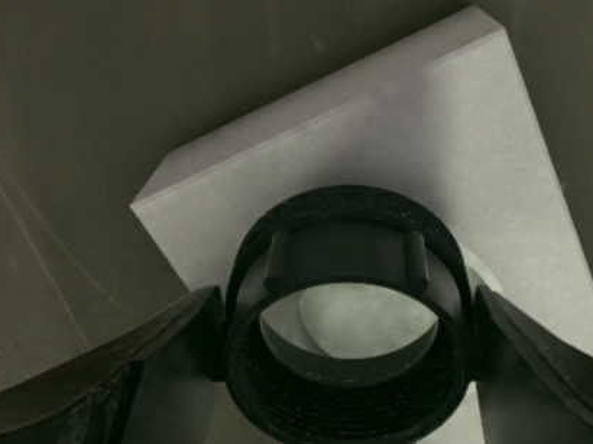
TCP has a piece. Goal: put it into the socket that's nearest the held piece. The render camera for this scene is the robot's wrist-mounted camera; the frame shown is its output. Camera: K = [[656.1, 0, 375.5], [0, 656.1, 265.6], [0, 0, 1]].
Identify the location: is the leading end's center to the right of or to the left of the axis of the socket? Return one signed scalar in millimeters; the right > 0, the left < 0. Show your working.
Leading end at (351, 284), socket at (396, 333)
Gap along the axis ≈ 14.6 mm
Pushed straight in, it lands at (351, 256)
Its miss has a component of 39.6 px to the left
Scale that way ≈ 3.64 px/mm
Offset = 39.6 / 3.64 = 10.9 mm
Answer: -10.9
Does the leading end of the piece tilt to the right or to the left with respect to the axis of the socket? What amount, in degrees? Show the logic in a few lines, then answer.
Leading end at (351, 284)
30 mm back along its center line: (349, 369)
If it were straight, that would be at (352, 357)
The difference has a component of 3.8 px to the left
At about 4.83 px/mm, that's 3.8 / 4.83 = 0.8 mm
Its rear end leans asin(0.8 / 30) = 2° that way, so its leading end points to the right
Answer: Right, 2°
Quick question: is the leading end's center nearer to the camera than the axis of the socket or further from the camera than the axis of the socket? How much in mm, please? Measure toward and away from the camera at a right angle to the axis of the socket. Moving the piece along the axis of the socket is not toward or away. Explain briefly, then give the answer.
Leading end at (351, 284), socket at (396, 333)
Gap along the axis ≈ 14.6 mm
Pushed straight in, it lands at (351, 256)
Its miss has a component of 79.5 px nearer to the camera
Scale that way ≈ 3.12 px/mm
Offset = 79.5 / 3.12 = 25.5 mm
Answer: Nearer, 25.5 mm
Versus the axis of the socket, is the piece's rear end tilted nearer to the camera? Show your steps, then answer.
If it were straight, the piece would be seen about 30° from end-on
It's seen about 36° from end-on
Its rear end leans 36 - 30 = 6° further from the camera, so its leading end points nearer to the camera
Answer: No
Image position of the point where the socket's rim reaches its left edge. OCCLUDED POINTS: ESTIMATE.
(292, 340)
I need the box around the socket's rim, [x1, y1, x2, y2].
[291, 241, 499, 412]
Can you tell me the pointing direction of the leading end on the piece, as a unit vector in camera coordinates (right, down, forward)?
[-0.02, -0.57, 0.82]
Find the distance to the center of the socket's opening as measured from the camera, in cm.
18.8 cm
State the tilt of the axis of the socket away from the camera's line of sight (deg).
35°
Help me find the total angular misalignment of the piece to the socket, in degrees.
6°
